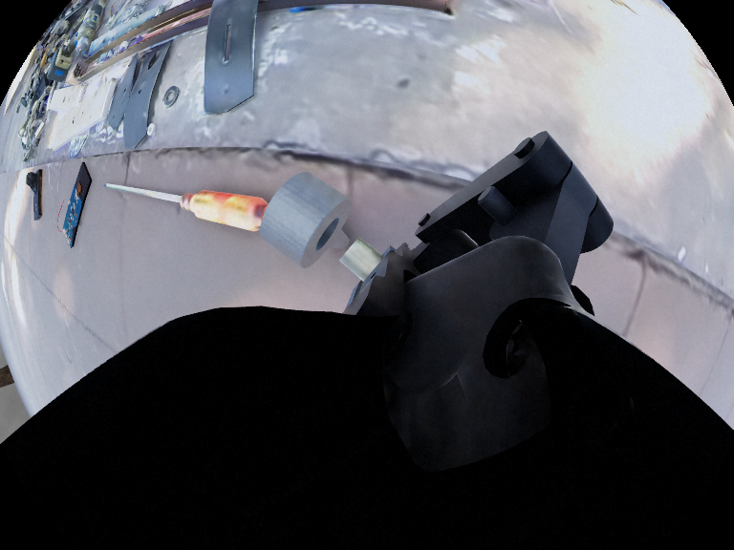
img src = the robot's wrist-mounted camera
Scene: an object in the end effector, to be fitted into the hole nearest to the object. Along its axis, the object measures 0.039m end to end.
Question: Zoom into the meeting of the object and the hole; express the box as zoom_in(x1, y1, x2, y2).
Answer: zoom_in(310, 180, 420, 290)
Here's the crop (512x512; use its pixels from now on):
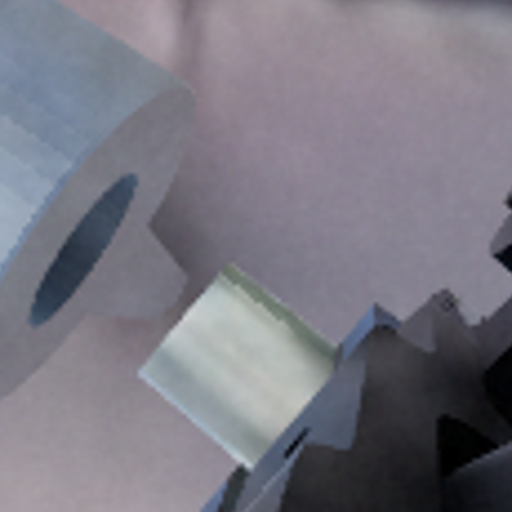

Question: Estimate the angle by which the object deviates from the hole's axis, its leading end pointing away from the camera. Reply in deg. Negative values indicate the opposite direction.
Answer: -8

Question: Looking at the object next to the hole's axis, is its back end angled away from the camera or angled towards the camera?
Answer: away

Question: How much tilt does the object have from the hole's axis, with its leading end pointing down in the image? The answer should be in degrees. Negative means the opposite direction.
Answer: -5

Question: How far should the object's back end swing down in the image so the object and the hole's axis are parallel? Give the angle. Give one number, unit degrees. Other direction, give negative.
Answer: -5

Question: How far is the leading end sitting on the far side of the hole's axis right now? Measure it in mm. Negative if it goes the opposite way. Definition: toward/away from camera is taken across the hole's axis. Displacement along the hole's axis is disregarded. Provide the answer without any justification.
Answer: -1.8
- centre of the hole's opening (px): (83, 250)
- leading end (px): (183, 317)
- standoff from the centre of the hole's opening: 14.2 mm
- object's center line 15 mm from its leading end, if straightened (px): (295, 394)
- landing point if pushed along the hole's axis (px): (81, 246)
